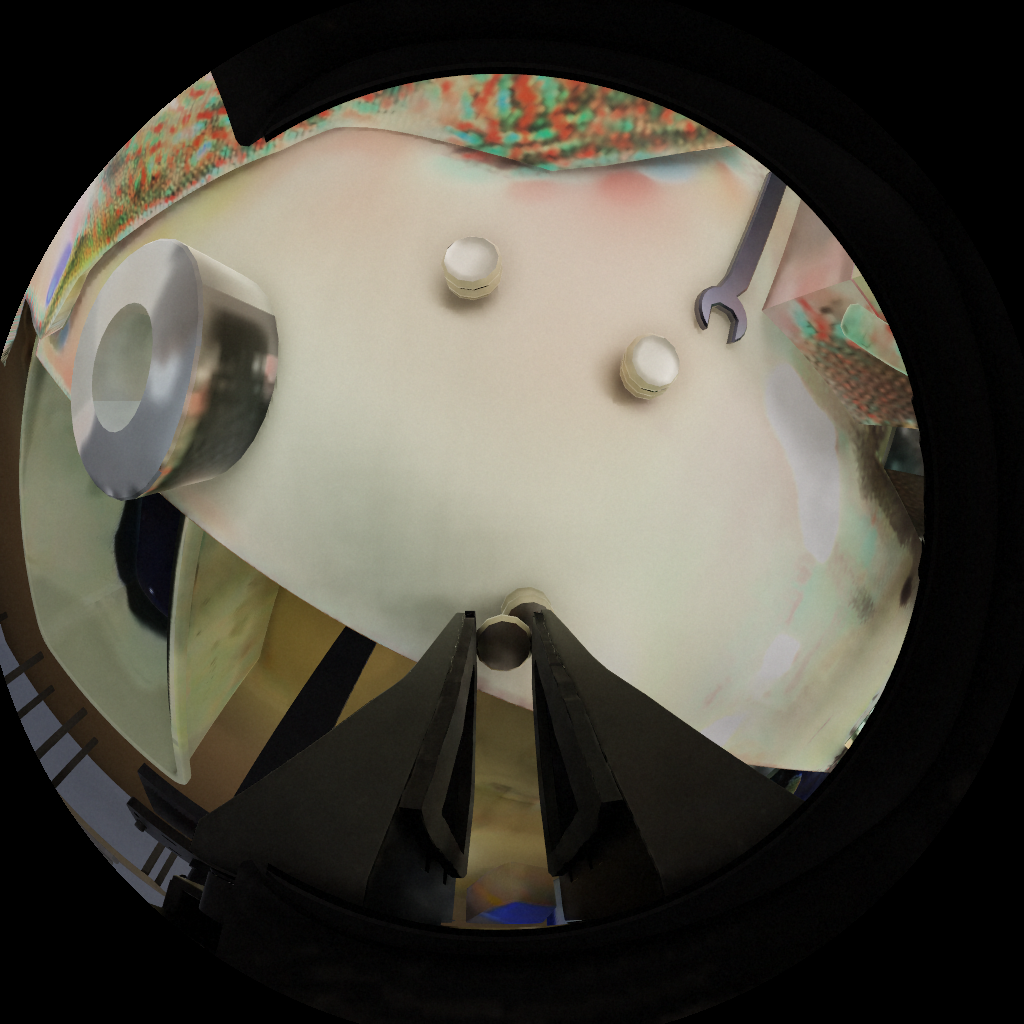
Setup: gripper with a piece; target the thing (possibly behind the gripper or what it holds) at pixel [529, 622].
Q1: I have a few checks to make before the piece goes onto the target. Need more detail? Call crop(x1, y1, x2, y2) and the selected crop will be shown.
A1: crop(390, 550, 590, 750)
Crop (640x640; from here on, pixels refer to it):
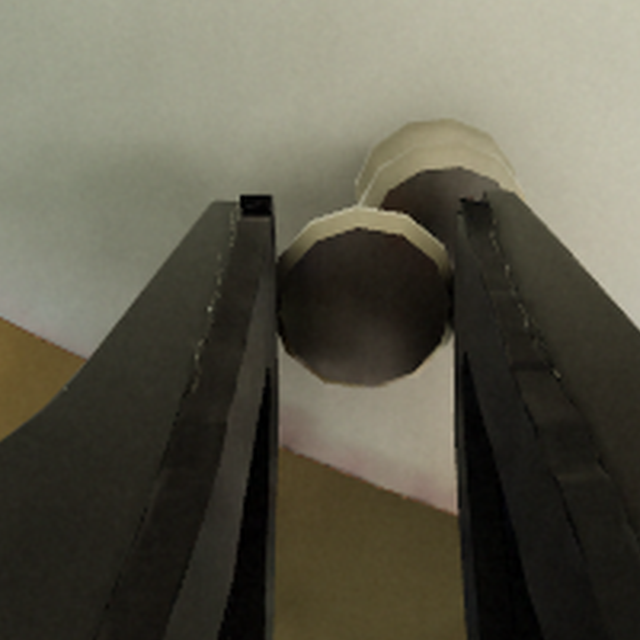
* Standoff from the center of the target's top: 9.3 mm
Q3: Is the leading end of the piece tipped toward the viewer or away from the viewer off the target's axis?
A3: Away
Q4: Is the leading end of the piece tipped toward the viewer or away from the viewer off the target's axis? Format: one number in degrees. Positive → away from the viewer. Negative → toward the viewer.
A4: 15
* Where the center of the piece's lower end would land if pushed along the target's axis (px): x=361, y=240
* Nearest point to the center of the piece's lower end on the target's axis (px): x=455, y=284
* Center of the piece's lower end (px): x=364, y=292
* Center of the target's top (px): x=445, y=233
